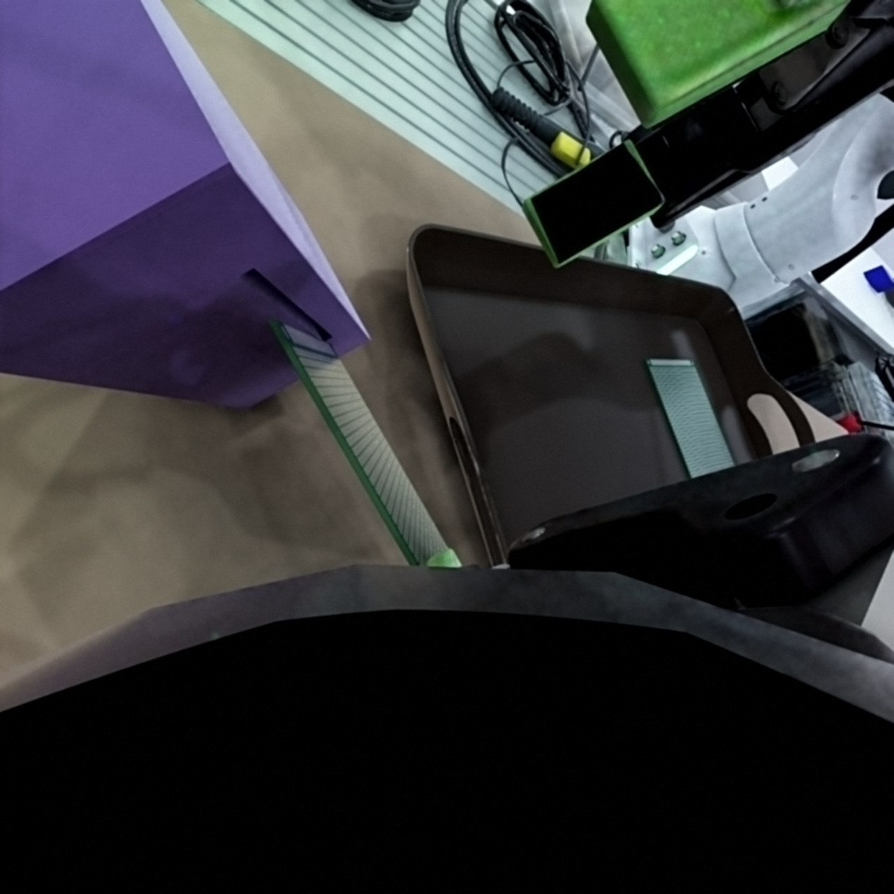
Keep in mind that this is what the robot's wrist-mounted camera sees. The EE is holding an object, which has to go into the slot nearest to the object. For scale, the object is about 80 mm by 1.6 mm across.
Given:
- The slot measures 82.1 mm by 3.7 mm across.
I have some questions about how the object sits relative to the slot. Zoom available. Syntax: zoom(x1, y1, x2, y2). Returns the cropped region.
zoom(170, 160, 630, 620)
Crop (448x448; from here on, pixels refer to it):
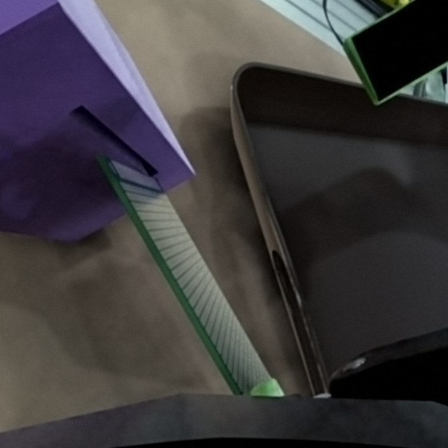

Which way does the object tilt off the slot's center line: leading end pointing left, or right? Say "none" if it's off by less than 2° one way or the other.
none

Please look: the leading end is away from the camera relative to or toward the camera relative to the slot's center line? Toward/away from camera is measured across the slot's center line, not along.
Away

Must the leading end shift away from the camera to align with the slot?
No

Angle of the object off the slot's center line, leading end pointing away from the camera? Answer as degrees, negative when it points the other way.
-6

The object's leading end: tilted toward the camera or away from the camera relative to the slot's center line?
Toward

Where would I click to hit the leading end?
(133, 170)

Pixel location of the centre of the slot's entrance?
(124, 150)

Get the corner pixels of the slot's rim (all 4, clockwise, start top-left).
(66, 113), (81, 105), (158, 172), (149, 177)

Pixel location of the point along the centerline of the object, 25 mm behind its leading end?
(177, 246)

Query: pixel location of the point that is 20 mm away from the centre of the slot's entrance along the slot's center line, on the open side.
(159, 214)

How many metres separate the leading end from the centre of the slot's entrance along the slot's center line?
0.0045 m

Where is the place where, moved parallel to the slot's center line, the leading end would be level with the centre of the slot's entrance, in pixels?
(125, 156)
